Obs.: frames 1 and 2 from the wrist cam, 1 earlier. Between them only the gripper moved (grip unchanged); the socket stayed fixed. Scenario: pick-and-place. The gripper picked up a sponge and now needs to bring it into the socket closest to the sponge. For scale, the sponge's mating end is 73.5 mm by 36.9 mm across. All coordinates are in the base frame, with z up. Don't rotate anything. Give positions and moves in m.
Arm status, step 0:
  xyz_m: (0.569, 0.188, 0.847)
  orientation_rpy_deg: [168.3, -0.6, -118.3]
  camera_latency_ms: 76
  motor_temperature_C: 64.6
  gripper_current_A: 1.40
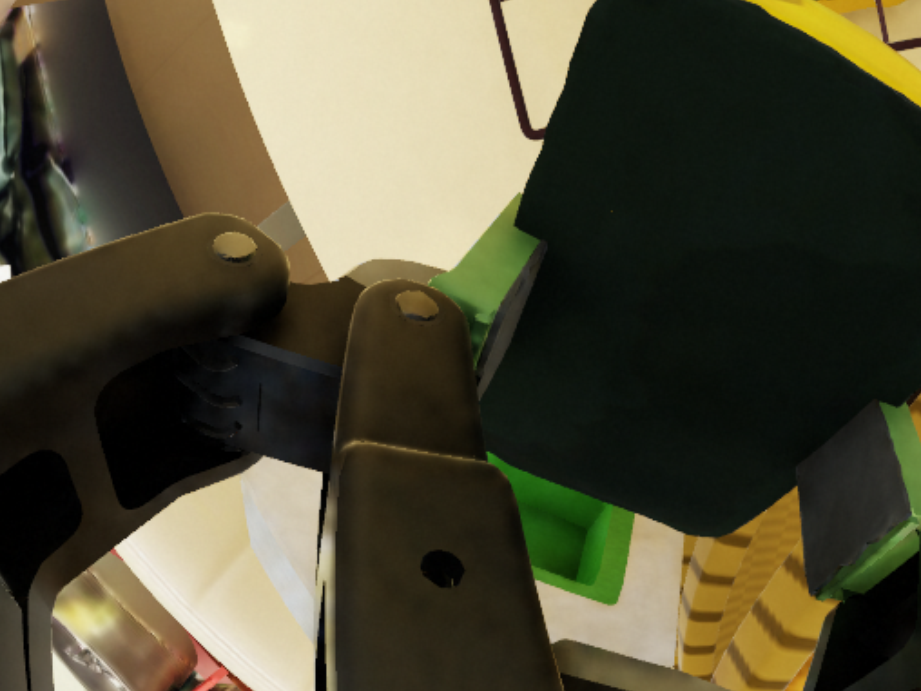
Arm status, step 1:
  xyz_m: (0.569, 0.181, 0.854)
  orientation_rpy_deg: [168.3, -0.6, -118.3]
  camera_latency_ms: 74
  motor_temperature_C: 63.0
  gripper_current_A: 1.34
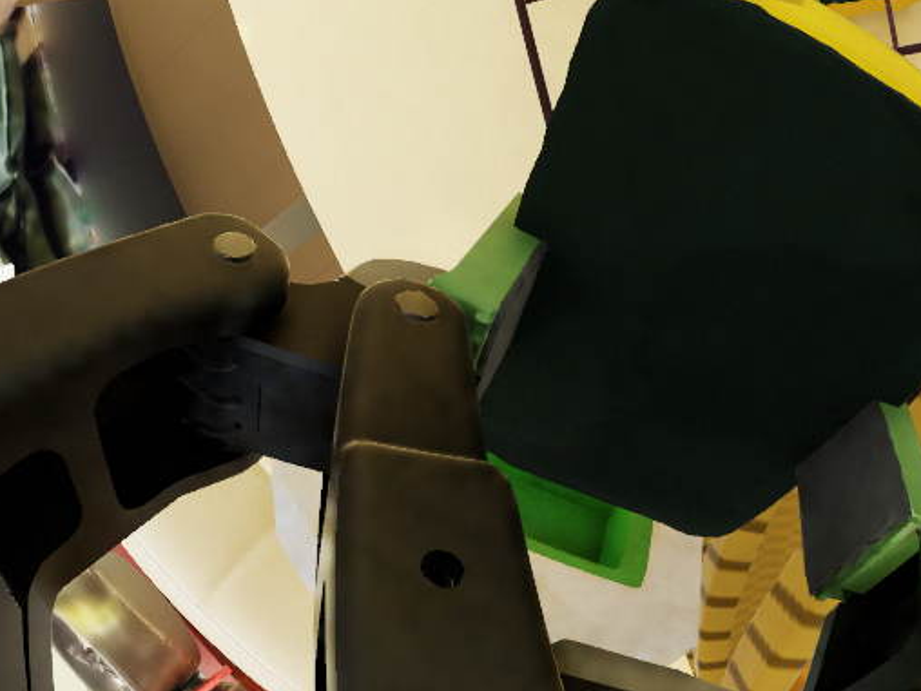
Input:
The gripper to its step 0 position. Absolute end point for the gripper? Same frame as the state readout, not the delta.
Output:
(0.569, 0.188, 0.847)

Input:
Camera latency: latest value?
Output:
74 ms
